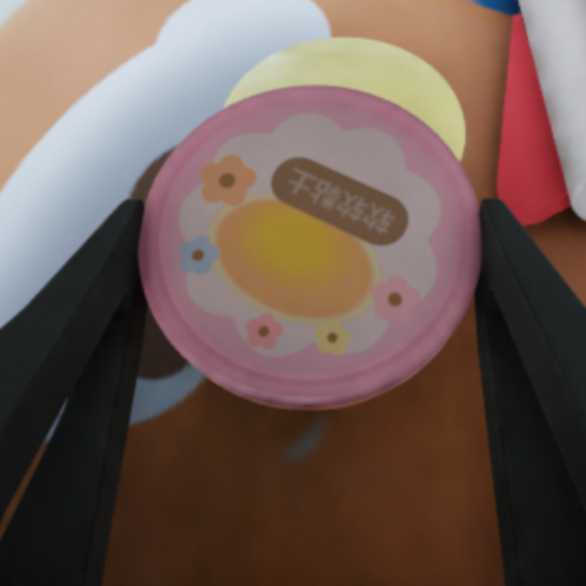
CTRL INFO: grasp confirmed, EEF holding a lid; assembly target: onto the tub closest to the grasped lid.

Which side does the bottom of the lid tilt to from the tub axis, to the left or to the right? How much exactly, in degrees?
0°

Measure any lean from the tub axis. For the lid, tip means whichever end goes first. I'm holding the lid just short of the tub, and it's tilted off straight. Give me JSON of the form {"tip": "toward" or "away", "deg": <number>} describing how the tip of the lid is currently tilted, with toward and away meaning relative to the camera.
{"tip": "away", "deg": 7}
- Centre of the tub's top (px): (341,125)
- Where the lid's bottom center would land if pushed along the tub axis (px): (314,264)
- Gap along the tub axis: 7.4 mm
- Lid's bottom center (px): (312,244)

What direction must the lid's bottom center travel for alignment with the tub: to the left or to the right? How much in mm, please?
Right, 6.9 mm

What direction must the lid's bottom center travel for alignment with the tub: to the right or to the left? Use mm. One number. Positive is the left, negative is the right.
-6.9

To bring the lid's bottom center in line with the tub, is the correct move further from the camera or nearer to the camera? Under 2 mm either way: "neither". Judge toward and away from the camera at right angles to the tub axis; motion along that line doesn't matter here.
Further

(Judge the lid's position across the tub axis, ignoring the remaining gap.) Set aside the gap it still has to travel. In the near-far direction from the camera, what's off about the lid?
It's too near the camera.
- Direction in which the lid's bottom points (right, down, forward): [0.01, 0.51, 0.86]
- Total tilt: 7°
